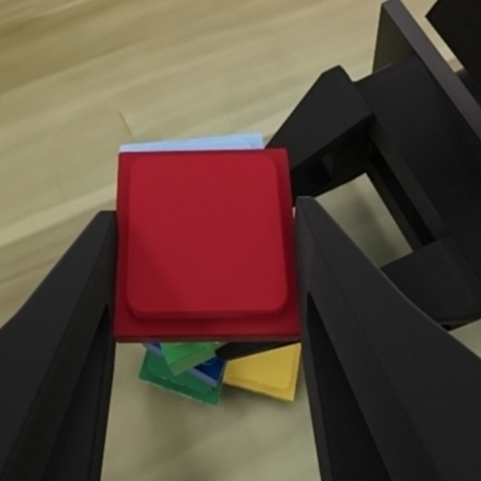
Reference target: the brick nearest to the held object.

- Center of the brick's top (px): (196, 202)
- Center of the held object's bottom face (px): (204, 248)
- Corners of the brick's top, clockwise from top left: (128, 146), (253, 135), (273, 265), (132, 278)
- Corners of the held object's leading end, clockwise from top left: (123, 168), (281, 165), (299, 341), (116, 344)
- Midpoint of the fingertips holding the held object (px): (205, 229)
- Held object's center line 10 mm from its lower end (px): (204, 234)
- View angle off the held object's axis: 13°
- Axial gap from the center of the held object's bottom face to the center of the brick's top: 4 mm
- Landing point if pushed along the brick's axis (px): (205, 254)
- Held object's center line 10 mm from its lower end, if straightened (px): (203, 234)
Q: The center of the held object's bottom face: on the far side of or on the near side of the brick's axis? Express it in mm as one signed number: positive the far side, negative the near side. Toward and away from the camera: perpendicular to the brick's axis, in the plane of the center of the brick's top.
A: -10
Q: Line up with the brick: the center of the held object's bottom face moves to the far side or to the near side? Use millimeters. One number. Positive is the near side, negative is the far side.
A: -10
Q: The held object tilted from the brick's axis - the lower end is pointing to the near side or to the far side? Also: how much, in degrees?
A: 0°
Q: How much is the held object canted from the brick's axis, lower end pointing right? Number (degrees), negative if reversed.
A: -1
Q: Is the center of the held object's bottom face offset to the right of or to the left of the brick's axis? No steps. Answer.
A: Right
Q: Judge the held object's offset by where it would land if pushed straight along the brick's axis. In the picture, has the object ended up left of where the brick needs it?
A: No
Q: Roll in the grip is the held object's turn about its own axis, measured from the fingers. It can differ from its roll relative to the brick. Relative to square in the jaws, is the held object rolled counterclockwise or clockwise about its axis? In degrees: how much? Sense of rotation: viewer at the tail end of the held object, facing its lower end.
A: Counterclockwise, 1°
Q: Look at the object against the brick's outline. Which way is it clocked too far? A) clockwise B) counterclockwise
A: A
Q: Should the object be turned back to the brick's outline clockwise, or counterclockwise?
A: counterclockwise
